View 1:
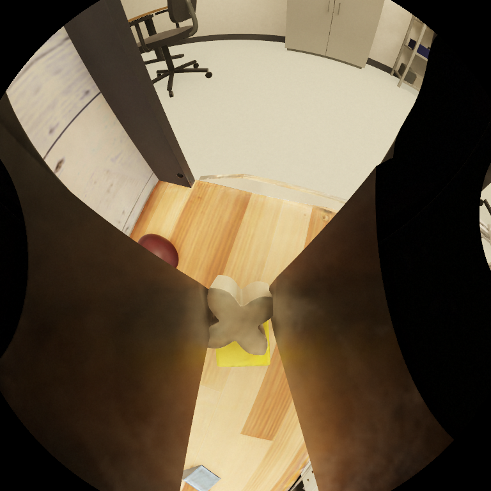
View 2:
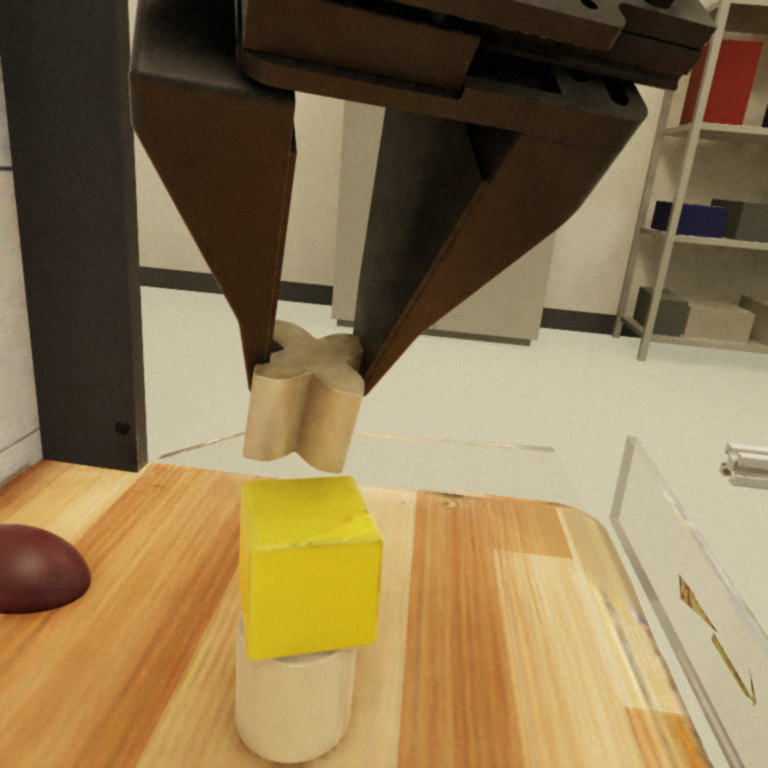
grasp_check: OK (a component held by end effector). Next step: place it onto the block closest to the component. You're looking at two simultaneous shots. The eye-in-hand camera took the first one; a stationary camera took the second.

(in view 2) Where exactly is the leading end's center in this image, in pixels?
(298, 433)
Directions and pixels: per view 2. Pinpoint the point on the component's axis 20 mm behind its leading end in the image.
(310, 371)
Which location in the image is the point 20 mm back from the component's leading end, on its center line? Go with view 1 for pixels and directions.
(238, 319)
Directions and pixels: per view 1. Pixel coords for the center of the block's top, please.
(241, 341)
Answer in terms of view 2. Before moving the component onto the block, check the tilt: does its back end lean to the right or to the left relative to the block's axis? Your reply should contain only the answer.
right
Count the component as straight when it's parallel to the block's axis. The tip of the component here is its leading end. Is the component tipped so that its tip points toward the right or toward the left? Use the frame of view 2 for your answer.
Its tip points toward the left.
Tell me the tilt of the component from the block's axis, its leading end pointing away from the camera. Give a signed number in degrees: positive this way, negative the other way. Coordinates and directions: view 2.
18.0
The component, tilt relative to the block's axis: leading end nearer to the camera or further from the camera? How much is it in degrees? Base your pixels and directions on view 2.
further, 18.0°
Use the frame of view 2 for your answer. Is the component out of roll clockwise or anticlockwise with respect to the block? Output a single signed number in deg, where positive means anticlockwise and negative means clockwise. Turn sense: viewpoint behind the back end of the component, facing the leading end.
-13.2
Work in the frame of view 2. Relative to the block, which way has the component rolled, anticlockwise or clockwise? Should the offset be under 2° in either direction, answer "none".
clockwise
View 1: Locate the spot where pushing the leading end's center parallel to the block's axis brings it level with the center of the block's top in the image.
(240, 303)
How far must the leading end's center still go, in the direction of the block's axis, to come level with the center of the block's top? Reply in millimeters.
9 mm
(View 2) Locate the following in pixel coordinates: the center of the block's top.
(308, 506)
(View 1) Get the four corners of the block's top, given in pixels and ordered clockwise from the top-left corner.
(213, 314), (267, 311), (270, 365), (216, 367)
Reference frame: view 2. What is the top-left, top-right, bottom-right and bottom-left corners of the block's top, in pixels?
(241, 479), (353, 473), (384, 537), (251, 549)
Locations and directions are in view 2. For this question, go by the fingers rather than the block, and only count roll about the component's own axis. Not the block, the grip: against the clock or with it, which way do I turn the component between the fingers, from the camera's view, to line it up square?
against
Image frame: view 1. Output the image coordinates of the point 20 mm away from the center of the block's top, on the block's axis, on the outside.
(238, 349)
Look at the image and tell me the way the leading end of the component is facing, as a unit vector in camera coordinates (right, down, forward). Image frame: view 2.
[-0.23, 0.78, 0.58]
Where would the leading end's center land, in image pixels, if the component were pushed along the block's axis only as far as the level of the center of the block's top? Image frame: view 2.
(296, 466)
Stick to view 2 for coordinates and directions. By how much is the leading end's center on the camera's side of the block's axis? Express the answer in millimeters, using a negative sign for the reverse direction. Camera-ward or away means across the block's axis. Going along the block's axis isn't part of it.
-20
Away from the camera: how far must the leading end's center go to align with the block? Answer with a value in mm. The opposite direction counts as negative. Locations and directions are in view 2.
-20
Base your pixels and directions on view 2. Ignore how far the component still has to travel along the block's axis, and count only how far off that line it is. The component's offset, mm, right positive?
-3 mm
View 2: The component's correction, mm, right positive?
3 mm
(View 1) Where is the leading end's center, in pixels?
(238, 302)
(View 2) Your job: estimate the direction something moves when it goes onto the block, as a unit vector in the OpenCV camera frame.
[-0.09, 0.94, 0.33]
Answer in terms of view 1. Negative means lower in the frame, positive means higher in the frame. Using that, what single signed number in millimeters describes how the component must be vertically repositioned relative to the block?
-20 mm
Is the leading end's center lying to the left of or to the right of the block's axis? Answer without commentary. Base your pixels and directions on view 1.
left
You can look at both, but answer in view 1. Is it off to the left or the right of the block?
left
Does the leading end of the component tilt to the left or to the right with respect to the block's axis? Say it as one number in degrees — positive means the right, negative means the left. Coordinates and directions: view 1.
-4.5
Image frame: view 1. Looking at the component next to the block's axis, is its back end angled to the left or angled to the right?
right
